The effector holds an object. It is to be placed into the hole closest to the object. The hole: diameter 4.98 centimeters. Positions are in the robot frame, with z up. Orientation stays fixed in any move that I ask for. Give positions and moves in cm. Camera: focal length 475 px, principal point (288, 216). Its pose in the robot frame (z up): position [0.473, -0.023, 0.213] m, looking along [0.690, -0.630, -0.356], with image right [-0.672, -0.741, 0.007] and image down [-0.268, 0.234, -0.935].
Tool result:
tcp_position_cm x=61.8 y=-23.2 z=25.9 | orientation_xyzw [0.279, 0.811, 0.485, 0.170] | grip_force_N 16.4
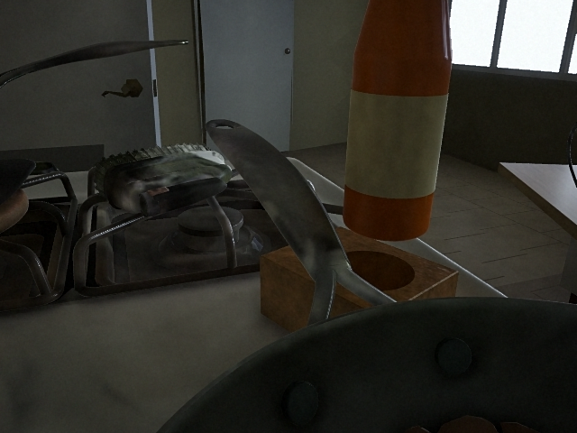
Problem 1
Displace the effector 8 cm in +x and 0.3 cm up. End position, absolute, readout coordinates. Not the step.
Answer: x=69.8 y=-23.2 z=26.2

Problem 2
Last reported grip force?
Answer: 16.4 N
